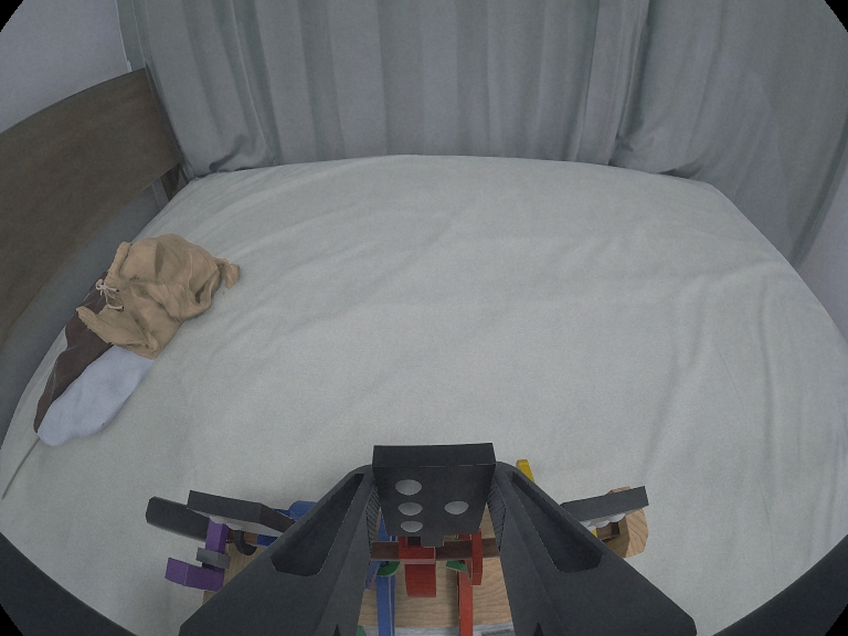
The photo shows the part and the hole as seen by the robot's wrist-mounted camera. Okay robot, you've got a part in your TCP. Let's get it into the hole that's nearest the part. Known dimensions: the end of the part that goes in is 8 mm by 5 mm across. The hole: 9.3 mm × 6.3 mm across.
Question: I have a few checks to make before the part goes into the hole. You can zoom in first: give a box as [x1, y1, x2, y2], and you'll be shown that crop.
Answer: [360, 480, 480, 600]
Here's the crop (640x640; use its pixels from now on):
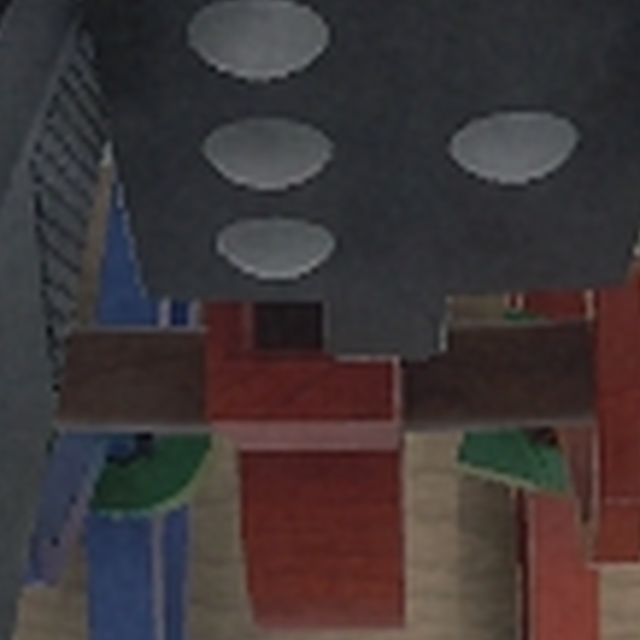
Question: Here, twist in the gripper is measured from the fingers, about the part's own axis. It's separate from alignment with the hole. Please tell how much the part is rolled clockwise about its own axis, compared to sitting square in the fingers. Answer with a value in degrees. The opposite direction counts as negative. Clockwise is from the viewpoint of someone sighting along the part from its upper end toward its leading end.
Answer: -1
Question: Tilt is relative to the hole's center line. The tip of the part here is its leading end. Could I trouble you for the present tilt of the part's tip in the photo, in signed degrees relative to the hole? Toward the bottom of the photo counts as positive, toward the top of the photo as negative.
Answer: +14°
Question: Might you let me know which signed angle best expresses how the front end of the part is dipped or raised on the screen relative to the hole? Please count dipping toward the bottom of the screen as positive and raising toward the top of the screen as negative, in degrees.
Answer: +14°
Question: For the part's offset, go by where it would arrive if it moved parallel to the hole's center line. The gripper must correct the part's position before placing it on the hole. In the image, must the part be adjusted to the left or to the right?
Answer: To the left
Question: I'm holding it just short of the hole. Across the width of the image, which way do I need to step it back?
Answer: To the left.
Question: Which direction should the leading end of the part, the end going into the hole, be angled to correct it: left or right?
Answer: right
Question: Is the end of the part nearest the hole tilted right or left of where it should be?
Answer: left
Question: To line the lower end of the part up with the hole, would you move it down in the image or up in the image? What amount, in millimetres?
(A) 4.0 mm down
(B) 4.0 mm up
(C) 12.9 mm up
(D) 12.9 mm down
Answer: B
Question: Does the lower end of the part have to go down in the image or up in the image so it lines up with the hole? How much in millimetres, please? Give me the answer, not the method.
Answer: up, 4.0 mm
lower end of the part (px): (382, 339)
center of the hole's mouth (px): (300, 309)
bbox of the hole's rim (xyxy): [232, 264, 368, 353]
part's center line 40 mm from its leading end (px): (389, 55)
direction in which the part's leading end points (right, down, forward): [0.01, 0.86, 0.51]
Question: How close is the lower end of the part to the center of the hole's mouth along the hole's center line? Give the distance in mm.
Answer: Unclear when looking along the axis: about 0 to 14 mm. A look from the side would help.
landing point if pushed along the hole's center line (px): (385, 359)
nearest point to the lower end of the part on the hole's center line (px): (291, 285)
